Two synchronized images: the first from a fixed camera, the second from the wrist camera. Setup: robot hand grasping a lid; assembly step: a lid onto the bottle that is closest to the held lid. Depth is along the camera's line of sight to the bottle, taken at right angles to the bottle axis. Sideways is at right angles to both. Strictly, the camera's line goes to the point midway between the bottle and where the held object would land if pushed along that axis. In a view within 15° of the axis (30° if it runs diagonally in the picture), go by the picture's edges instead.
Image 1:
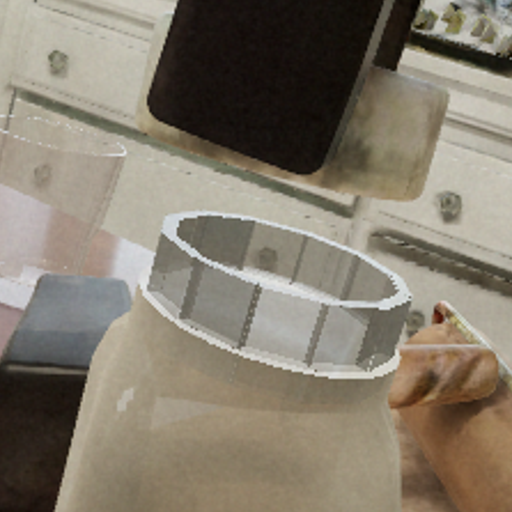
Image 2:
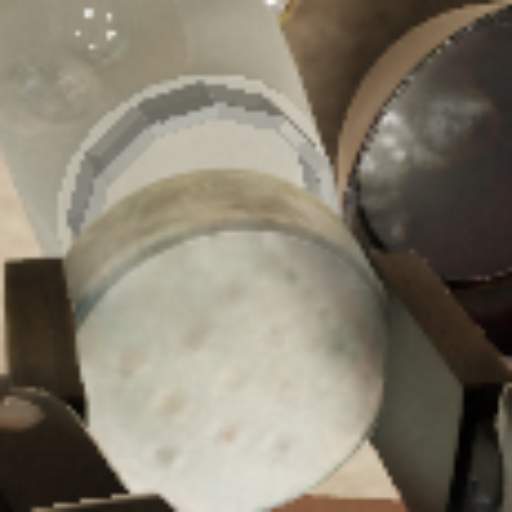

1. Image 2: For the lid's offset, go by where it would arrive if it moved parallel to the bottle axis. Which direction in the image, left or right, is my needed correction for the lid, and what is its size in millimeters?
Right, 5.9 mm
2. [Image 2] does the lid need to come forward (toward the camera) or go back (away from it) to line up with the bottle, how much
forward, 3.2 mm
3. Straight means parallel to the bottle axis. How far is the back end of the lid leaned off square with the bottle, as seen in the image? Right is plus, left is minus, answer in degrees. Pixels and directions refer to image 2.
-5.0°
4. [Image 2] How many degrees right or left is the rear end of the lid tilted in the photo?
5.0° left.
